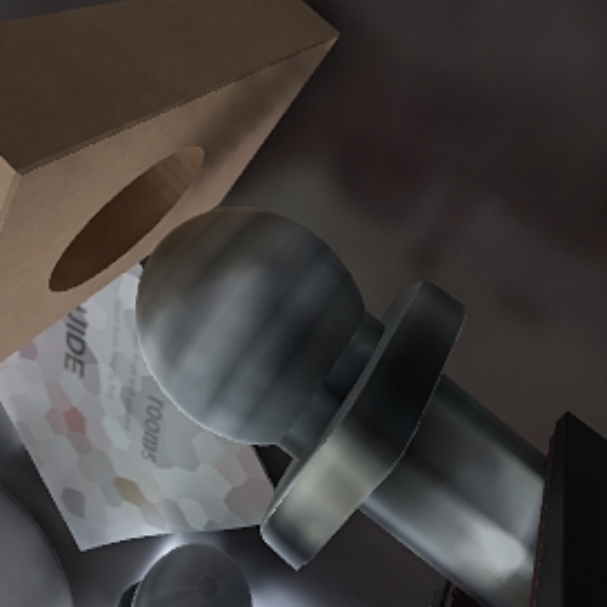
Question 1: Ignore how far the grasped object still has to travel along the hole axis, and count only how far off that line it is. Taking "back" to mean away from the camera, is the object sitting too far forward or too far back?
too far back
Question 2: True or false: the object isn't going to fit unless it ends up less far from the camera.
True
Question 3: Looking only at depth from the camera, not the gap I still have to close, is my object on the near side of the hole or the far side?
It's on the far side.
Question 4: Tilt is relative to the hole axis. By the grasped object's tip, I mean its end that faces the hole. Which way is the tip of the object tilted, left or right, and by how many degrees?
Left, 6 degrees
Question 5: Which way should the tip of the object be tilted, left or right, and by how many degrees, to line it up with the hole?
Right, 6 degrees
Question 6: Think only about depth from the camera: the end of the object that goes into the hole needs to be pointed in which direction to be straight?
Toward the camera
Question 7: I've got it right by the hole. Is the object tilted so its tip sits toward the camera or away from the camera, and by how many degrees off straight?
Tip away from the camera, 7°
